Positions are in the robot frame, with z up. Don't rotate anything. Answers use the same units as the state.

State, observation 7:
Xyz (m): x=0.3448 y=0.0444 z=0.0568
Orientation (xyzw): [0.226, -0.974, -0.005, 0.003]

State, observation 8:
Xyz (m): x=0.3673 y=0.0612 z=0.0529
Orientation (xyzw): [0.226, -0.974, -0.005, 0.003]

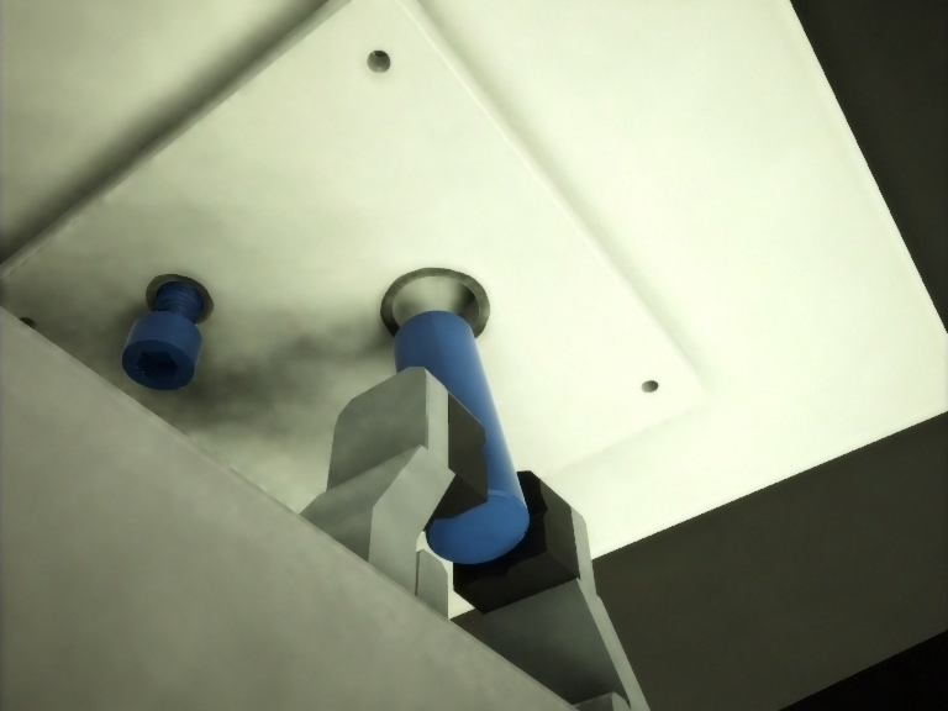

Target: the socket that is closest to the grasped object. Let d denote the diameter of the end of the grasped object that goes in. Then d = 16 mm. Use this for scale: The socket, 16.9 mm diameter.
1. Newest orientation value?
[0.226, -0.974, -0.005, 0.003]

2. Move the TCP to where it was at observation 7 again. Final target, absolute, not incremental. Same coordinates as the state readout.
x=0.3448 y=0.0444 z=0.0568

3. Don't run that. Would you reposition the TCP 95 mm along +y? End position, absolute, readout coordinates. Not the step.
x=0.3673 y=0.1562 z=0.0529

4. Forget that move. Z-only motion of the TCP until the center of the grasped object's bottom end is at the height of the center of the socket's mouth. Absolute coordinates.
x=0.3673 y=0.0612 z=0.0472
